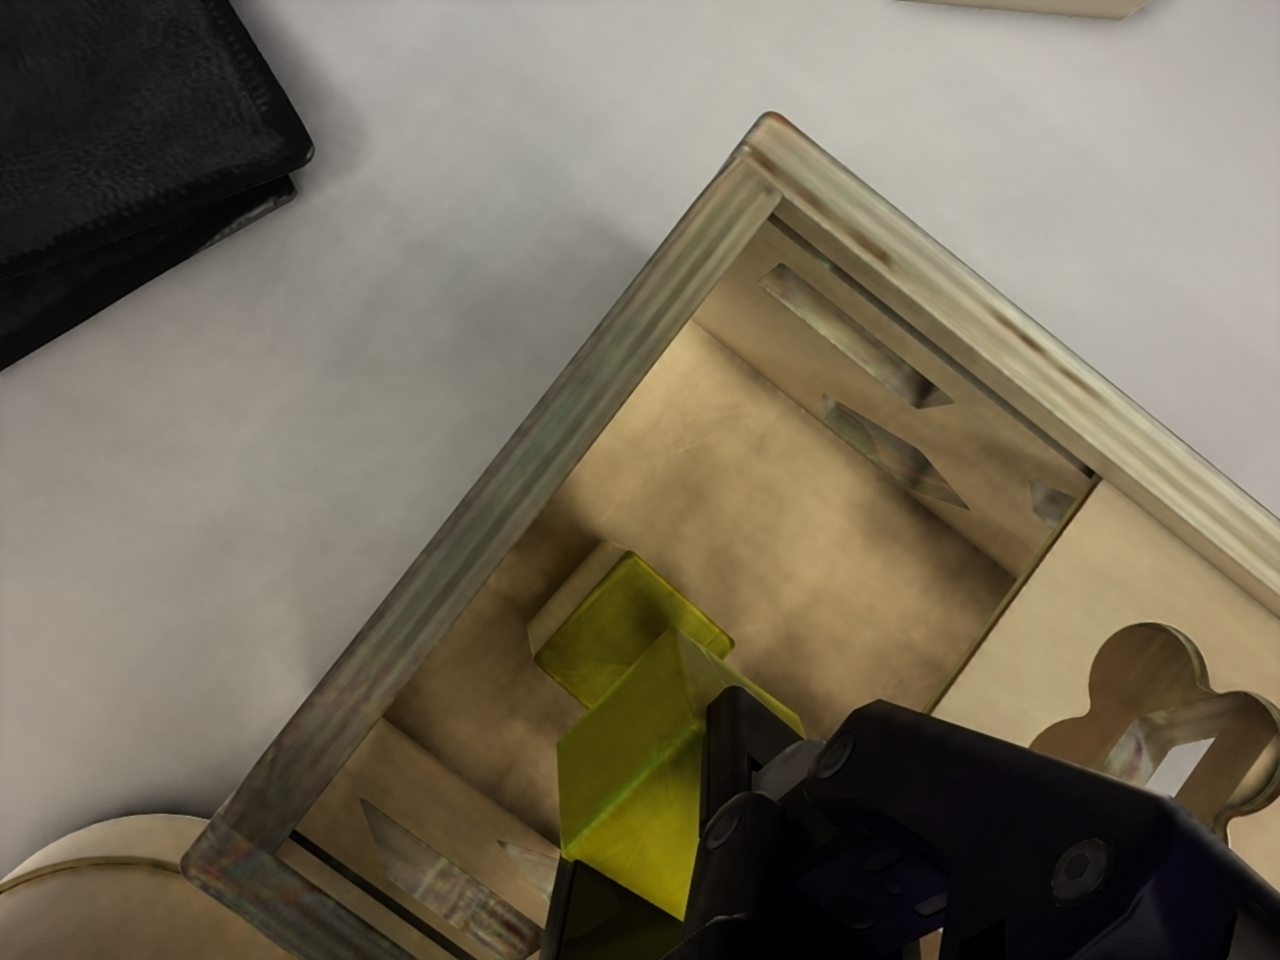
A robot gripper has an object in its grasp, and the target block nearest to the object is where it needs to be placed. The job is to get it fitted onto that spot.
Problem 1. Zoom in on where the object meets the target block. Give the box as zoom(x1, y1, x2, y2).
zoom(350, 470, 840, 960)
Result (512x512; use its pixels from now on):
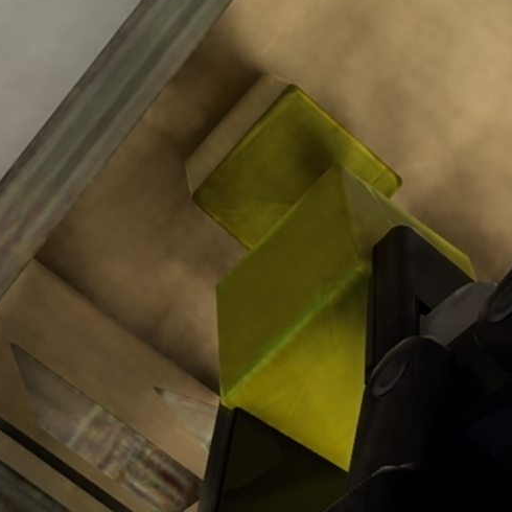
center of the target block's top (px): [298, 190]
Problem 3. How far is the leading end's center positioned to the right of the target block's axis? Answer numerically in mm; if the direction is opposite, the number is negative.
3.0
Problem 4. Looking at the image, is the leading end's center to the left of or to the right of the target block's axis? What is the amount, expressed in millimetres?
3.0 mm right
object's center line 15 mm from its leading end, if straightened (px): [355, 289]
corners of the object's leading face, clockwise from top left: [336, 159], [470, 256], [348, 373], [213, 285]
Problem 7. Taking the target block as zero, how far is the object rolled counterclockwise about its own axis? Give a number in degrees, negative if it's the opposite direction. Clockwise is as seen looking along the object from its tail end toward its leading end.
3
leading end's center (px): [342, 270]
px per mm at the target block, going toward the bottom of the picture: 5.4
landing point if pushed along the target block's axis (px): [314, 231]
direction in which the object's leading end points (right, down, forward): [-0.09, -0.42, 0.90]
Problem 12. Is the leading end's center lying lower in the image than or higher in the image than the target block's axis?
lower
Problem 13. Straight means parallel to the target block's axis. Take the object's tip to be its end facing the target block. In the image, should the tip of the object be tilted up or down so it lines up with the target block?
down
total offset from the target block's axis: 8.2 mm
